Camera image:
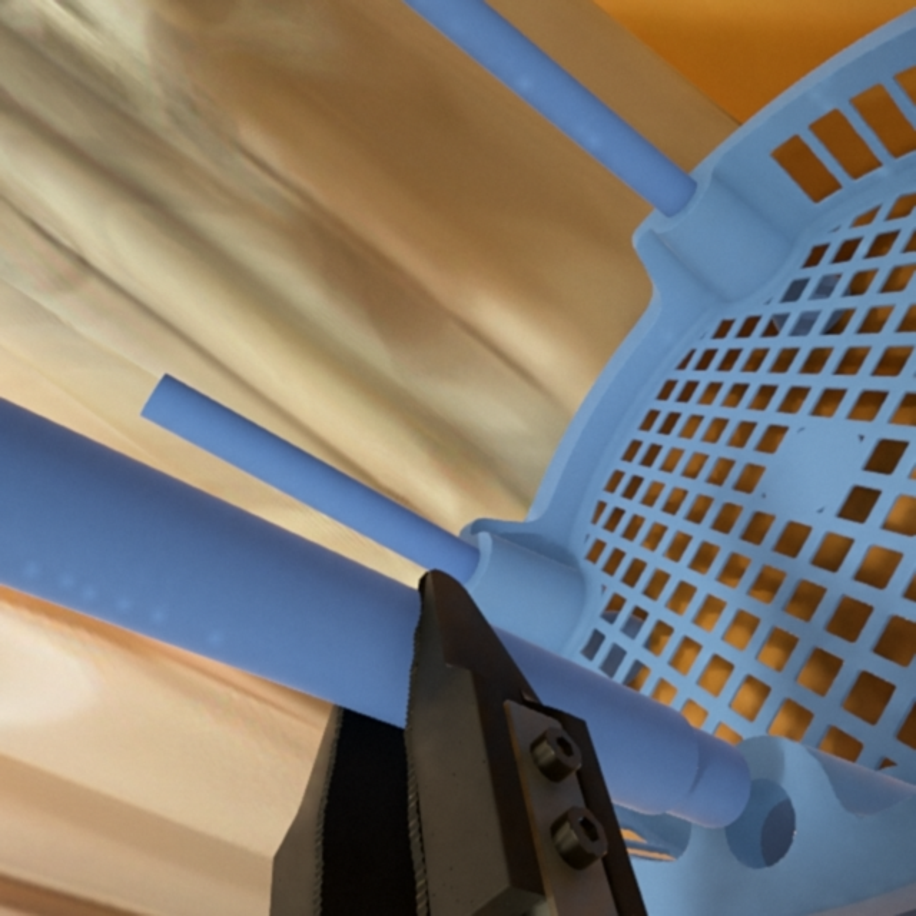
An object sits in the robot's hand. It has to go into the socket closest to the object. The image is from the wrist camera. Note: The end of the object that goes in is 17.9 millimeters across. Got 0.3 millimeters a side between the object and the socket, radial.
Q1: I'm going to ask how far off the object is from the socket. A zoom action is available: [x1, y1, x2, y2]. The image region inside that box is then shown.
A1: [550, 566, 900, 916]
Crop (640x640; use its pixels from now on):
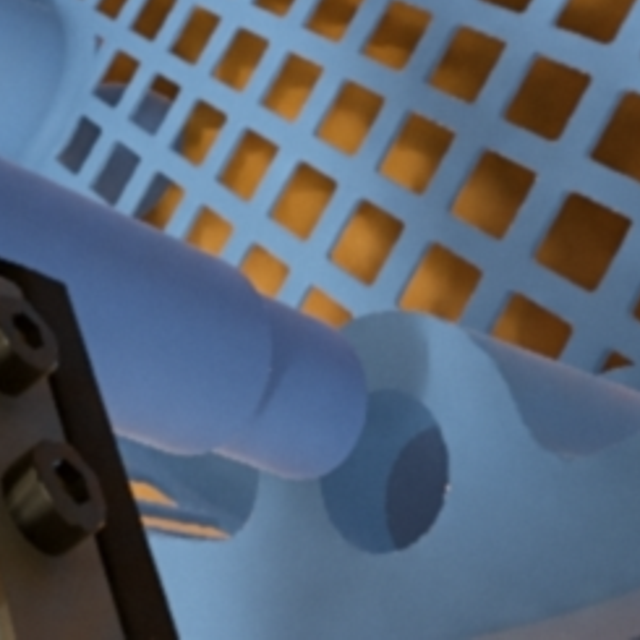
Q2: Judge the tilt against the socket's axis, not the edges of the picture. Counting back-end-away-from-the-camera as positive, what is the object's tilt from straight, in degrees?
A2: -8 degrees
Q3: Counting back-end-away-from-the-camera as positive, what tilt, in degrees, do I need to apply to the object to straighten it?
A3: 8 degrees
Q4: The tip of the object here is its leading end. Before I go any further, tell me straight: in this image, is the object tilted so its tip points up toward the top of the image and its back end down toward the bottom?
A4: Yes
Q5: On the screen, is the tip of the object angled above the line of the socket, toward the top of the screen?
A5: Yes
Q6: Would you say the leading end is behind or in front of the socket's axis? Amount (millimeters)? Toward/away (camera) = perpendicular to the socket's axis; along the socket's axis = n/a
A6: 1.4 mm in front
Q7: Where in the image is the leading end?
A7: (304, 398)
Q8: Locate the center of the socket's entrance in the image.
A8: (381, 469)
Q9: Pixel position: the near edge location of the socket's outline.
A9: (443, 500)
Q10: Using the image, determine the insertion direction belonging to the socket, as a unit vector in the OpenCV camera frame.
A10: [0.81, 0.49, 0.32]
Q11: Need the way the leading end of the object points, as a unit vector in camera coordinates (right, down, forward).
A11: [0.77, 0.45, 0.45]
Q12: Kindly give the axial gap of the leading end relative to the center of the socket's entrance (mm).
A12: 16.4
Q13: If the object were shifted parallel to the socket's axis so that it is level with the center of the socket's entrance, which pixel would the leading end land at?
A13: (399, 445)
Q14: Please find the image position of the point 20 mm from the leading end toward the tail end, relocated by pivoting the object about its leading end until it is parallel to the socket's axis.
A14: (179, 335)
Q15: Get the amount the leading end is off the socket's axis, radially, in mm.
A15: 3.7
